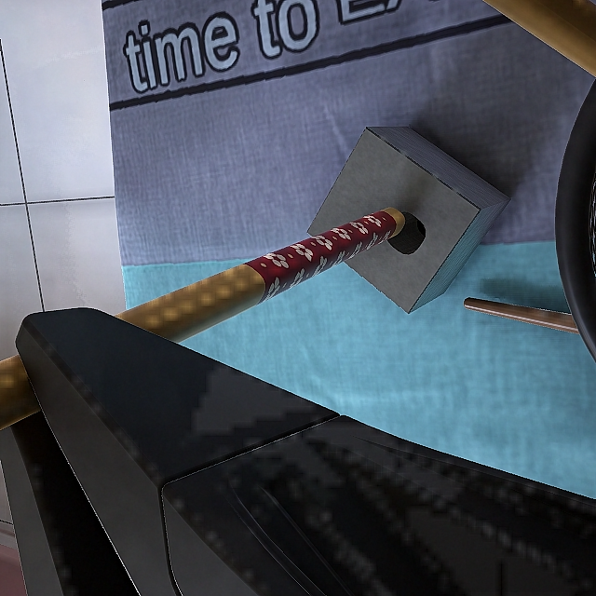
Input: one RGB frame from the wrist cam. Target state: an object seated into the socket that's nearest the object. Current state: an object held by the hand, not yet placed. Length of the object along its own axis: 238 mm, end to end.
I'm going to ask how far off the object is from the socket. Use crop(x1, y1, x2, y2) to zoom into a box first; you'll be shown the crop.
crop(340, 140, 450, 250)
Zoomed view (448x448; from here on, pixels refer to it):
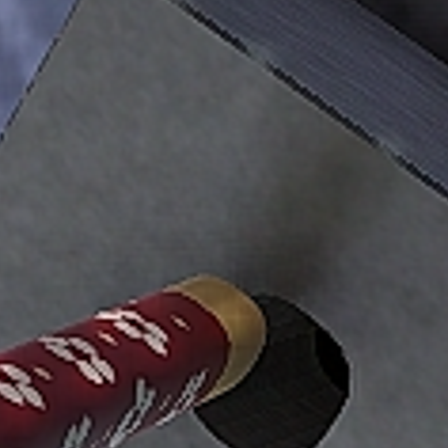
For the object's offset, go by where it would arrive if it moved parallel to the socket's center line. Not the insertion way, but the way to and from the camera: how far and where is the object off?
1 mm too far from the camera
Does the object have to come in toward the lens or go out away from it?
in
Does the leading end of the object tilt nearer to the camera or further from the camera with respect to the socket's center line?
further
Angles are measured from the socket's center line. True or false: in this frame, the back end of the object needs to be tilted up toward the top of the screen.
True
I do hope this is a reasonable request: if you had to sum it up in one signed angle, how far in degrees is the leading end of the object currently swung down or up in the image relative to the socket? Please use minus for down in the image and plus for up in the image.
+3°
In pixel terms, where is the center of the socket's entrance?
(266, 381)
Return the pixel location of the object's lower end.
(216, 331)
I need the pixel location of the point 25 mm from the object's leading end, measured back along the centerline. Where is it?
(88, 388)
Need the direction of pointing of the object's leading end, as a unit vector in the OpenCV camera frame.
[0.44, -0.24, 0.86]
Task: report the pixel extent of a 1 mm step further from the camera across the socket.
12.9
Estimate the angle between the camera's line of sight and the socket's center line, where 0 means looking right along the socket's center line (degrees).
24°
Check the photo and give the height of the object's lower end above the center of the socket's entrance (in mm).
3 mm
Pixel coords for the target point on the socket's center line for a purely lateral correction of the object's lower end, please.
(249, 387)
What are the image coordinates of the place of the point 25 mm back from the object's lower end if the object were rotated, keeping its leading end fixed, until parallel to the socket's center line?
(57, 376)
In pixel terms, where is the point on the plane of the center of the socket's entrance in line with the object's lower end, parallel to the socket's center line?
(233, 326)
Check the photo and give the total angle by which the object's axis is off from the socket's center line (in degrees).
5°
